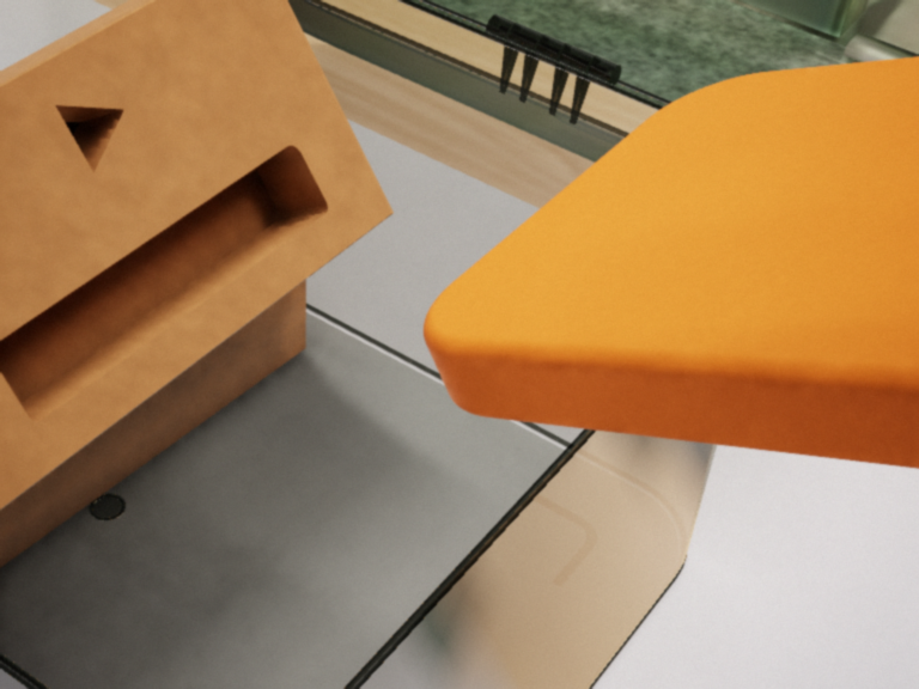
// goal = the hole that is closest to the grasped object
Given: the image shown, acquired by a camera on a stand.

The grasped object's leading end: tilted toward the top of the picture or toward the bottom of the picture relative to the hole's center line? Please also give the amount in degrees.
Up, 4°
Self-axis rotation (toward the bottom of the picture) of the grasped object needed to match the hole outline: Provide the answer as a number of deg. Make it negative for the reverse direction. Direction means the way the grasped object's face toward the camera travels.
-1
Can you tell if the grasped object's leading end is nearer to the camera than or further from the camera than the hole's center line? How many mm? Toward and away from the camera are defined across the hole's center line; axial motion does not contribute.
Further, 0.4 mm
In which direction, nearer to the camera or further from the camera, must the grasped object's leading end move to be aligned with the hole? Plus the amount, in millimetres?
Nearer, 0.4 mm
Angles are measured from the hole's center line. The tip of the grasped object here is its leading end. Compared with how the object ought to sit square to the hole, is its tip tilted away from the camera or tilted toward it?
Toward it
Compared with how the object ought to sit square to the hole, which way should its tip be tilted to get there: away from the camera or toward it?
Away from the camera
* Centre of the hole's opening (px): [173, 273]
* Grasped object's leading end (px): [563, 228]
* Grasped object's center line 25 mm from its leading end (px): [704, 227]
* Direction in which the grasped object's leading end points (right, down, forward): [-0.69, -0.05, 0.73]
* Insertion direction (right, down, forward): [-0.66, 0.02, 0.75]
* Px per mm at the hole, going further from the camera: 4.5
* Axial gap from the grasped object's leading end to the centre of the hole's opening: 106.8 mm
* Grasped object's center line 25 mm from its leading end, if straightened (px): [700, 213]
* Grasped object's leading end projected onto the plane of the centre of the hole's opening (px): [175, 273]
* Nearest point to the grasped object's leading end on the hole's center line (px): [561, 228]
